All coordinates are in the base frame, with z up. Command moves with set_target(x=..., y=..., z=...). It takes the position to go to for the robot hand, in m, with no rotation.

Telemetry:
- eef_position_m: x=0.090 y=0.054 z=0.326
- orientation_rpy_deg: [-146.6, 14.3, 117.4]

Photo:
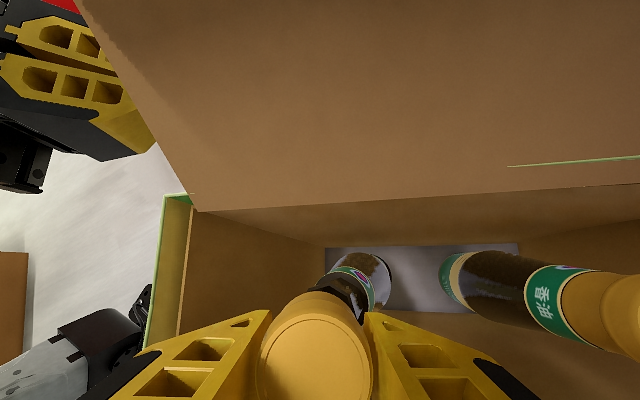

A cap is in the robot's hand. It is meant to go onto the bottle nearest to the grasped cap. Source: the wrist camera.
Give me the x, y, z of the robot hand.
x=0.090 y=0.054 z=0.326
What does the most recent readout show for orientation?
[-146.6, 14.3, 117.4]
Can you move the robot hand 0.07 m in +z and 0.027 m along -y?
set_target(x=0.090, y=0.027, z=0.396)
